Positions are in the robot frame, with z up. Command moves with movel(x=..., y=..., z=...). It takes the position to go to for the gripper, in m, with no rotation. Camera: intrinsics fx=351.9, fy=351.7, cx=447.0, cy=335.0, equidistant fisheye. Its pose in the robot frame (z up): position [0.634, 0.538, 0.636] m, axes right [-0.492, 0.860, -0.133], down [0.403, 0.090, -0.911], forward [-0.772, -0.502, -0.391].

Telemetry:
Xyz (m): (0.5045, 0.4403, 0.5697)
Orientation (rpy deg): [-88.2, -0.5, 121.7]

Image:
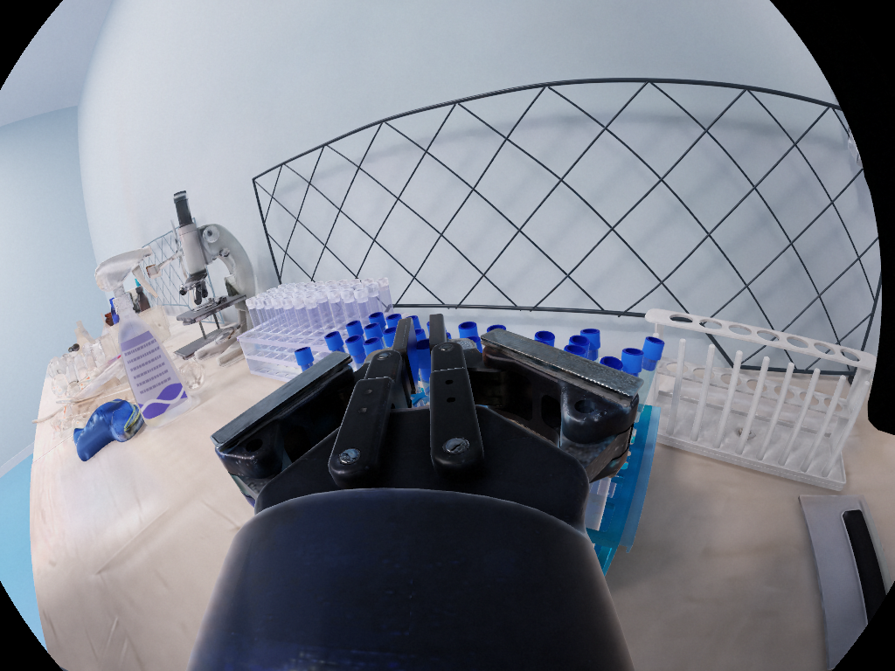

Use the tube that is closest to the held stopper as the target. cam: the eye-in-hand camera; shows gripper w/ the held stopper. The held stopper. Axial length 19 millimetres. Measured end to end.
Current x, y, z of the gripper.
(0.5045, 0.4403, 0.5697)
